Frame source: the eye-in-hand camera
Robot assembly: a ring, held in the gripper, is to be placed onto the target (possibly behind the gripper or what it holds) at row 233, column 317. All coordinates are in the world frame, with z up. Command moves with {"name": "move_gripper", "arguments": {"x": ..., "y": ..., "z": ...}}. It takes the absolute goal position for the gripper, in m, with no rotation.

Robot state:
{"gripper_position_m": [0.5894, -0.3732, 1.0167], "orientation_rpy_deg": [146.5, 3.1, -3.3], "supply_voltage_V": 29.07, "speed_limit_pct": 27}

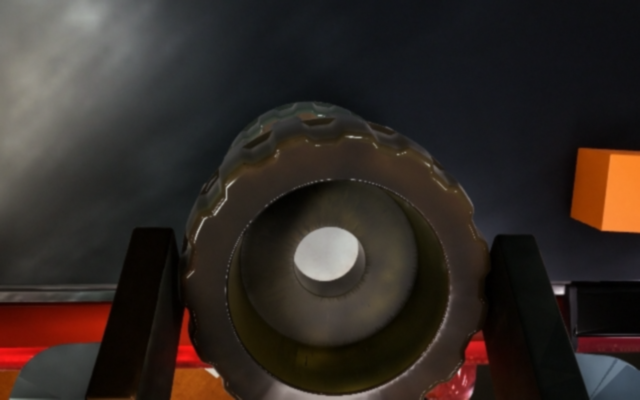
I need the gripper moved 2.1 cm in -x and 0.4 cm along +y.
{"name": "move_gripper", "arguments": {"x": 0.5684, "y": -0.3692, "z": 1.0167}}
